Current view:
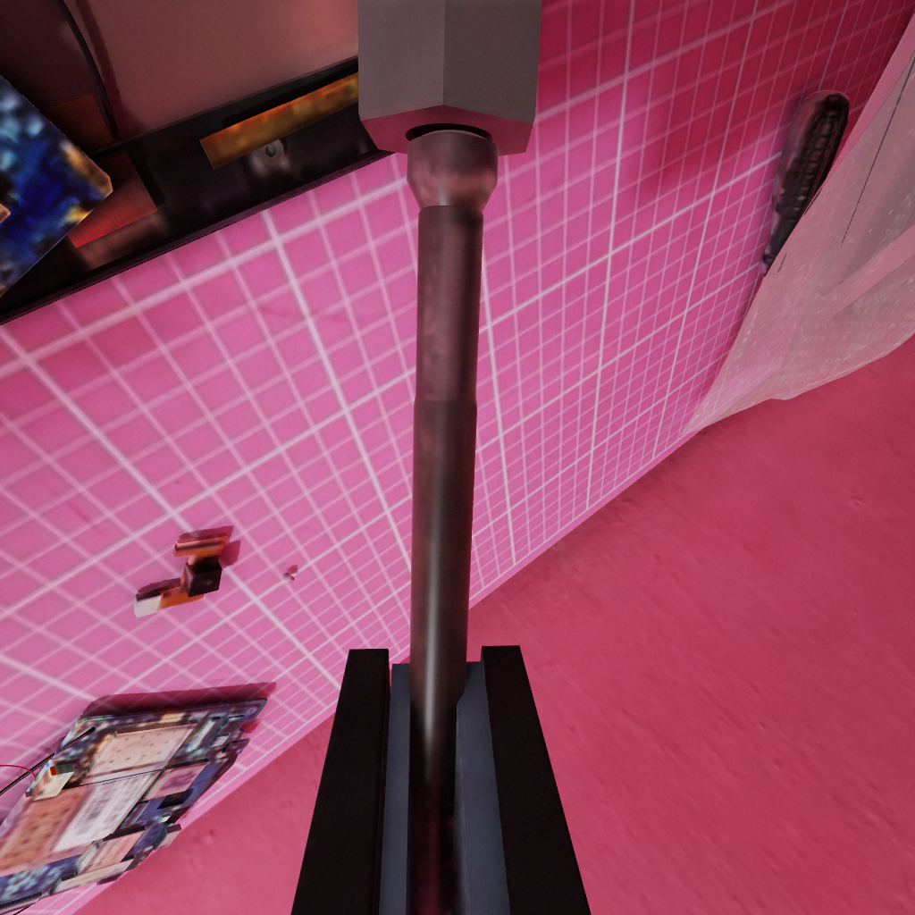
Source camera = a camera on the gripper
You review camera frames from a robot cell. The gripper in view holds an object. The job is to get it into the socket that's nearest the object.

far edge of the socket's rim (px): (449, 150)
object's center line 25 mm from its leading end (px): (444, 435)
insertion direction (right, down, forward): [0.03, -0.97, -0.24]
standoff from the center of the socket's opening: 2.7 mm
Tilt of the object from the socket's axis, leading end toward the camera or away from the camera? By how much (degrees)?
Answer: away, 0.8°
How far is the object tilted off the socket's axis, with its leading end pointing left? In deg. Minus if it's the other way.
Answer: -0.1
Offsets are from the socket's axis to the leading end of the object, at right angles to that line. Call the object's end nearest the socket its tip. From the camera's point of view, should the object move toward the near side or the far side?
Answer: Toward the far side.
